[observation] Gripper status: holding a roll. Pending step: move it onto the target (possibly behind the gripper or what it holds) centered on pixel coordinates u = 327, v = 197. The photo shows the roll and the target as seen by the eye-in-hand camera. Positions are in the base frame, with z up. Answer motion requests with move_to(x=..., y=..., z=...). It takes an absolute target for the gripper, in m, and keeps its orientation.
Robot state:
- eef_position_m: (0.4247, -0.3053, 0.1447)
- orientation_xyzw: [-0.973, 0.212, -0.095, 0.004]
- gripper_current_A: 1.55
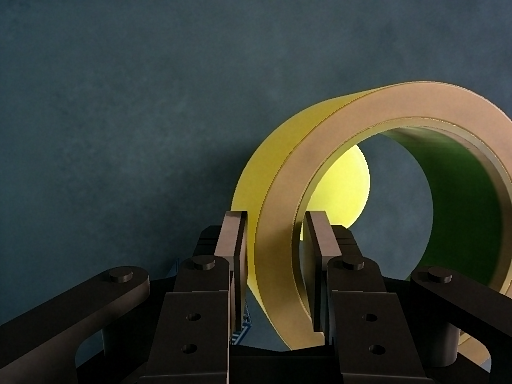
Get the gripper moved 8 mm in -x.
move_to(x=0.4167, y=-0.3053, z=0.1447)
